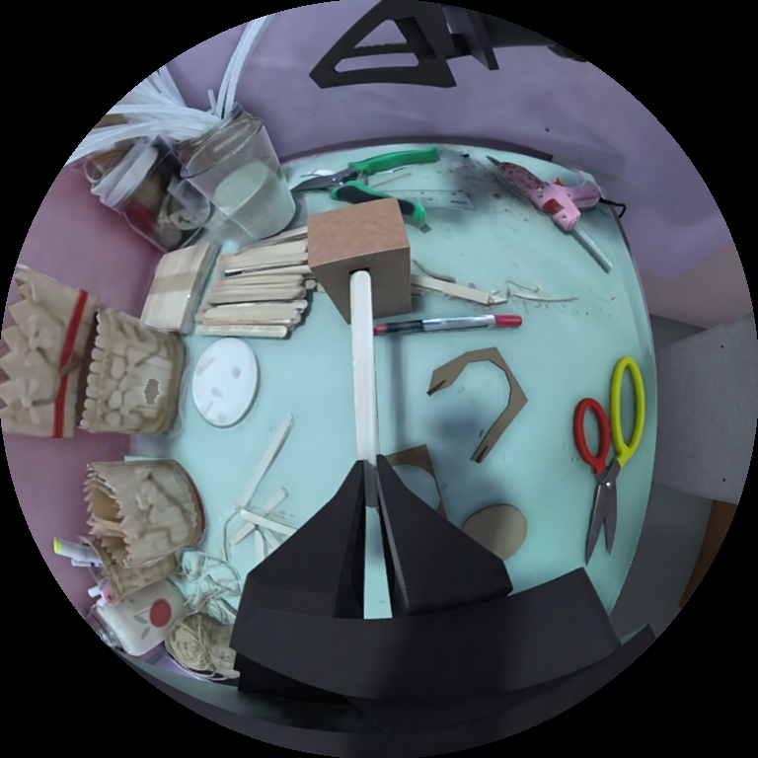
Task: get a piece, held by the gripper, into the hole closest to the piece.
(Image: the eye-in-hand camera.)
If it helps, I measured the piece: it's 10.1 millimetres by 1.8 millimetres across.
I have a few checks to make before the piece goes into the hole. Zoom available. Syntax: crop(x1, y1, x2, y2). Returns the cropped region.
crop(310, 210, 430, 330)
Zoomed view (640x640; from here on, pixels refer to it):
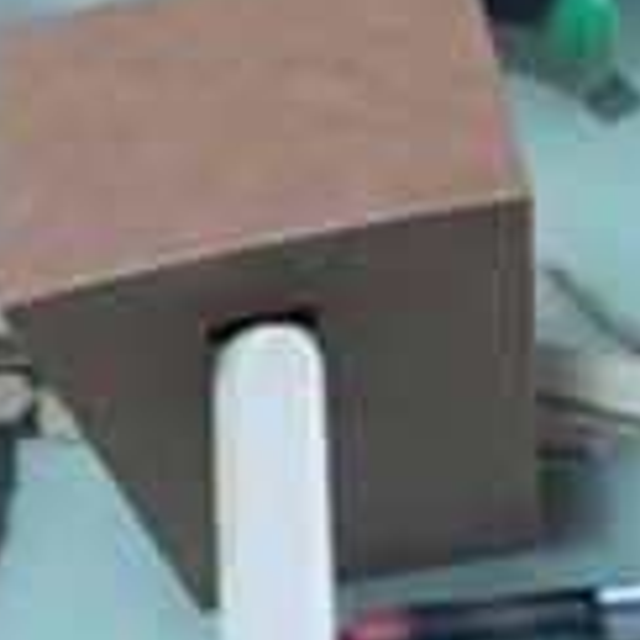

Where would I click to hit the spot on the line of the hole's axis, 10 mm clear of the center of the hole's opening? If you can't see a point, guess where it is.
(272, 408)

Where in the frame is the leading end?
(266, 330)

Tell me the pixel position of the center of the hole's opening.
(260, 325)

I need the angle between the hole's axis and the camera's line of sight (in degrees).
57

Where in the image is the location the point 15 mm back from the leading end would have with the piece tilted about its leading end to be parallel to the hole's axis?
(286, 467)

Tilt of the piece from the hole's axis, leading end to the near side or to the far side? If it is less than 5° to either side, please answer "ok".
ok

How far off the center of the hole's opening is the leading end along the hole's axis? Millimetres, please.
6 mm

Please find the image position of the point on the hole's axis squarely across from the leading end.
(266, 372)

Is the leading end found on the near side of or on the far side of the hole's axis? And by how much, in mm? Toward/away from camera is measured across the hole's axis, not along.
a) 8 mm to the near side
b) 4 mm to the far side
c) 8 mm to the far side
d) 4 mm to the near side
a

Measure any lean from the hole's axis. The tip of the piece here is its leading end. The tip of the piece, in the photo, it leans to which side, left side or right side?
right

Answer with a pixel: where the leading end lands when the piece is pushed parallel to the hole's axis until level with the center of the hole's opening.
(259, 281)

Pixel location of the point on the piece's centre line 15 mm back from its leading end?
(271, 471)

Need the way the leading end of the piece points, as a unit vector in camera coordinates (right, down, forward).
[-0.06, -0.99, 0.13]

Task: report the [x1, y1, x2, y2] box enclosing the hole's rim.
[198, 304, 320, 346]

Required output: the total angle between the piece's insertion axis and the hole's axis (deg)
6
